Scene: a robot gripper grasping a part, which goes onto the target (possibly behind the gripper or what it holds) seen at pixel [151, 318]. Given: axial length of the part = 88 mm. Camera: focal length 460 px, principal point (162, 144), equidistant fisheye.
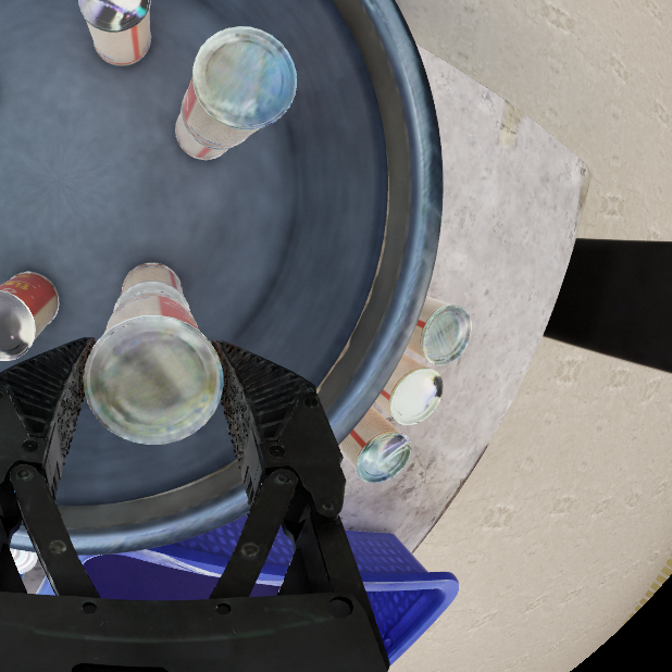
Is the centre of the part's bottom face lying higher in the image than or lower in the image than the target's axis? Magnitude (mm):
2 mm higher
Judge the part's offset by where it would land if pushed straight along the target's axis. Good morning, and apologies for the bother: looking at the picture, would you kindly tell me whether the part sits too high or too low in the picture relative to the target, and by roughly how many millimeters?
Too high, by 2 mm
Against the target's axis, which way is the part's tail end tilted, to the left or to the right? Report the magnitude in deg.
0°
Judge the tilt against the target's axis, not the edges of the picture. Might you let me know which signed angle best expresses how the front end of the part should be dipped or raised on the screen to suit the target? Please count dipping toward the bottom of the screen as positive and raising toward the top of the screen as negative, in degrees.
-6°
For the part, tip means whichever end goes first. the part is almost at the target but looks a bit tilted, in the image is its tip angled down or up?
its tip is angled down.
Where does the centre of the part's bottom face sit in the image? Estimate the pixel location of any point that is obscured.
(152, 337)
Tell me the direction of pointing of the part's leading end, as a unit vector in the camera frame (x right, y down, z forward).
[-0.03, 0.22, 0.97]
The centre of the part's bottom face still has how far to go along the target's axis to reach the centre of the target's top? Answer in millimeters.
Unclear at this size: about 43 to 75 mm. A closer look would settle it.
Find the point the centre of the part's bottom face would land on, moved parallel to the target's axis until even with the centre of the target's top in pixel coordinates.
(152, 315)
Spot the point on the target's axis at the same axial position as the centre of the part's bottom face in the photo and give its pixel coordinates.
(151, 341)
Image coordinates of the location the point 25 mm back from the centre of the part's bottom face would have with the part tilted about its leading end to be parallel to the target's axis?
(151, 352)
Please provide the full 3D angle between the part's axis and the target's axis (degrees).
6
